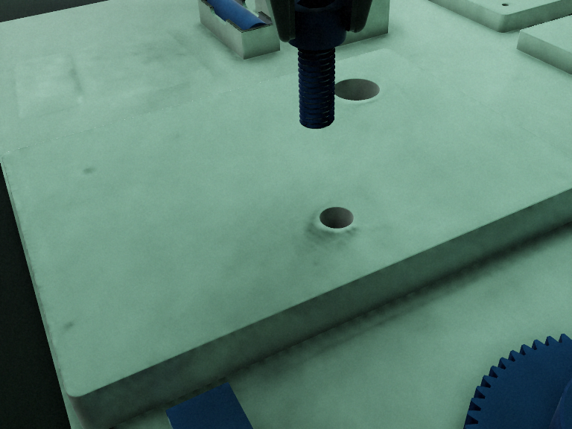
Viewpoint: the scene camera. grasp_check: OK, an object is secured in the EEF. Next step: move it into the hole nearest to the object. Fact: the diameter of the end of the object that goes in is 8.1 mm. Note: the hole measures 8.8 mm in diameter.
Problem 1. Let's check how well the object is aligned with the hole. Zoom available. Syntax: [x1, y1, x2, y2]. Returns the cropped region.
[140, 0, 450, 310]
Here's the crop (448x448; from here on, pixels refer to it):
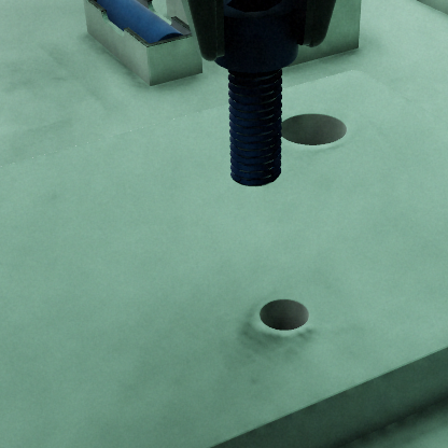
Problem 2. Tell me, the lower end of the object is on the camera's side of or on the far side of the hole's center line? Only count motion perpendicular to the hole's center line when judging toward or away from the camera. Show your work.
Lower end at (255, 174), hole at (284, 314)
Gap along the axis ≈ 30.2 mm
Pushed straight in, it lands at (258, 319)
Its miss has a component of 5.5 px towards the camera
Scale that way ≈ 3.44 px/mm
Offset = 5.5 / 3.44 = 1.6 mm
=> camera's side
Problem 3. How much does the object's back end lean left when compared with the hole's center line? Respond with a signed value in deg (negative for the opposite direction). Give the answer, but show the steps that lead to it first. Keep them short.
Lower end at (255, 174)
20 mm back along its center line: (254, 56)
If it were straight, that would be at (254, 55)
The difference has a component of 0.7 px right
At about 6.82 px/mm, that's 0.7 / 6.82 = 0.1 mm
Its back end leans asin(0.1 / 20) = 0° that way
=> 0
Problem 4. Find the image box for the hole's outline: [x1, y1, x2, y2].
[260, 299, 308, 329]
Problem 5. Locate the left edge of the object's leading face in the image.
(230, 175)
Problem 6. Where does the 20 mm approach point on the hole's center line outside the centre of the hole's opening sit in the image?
(285, 222)
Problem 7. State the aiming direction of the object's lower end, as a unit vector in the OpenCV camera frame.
[0.04, 0.77, 0.63]
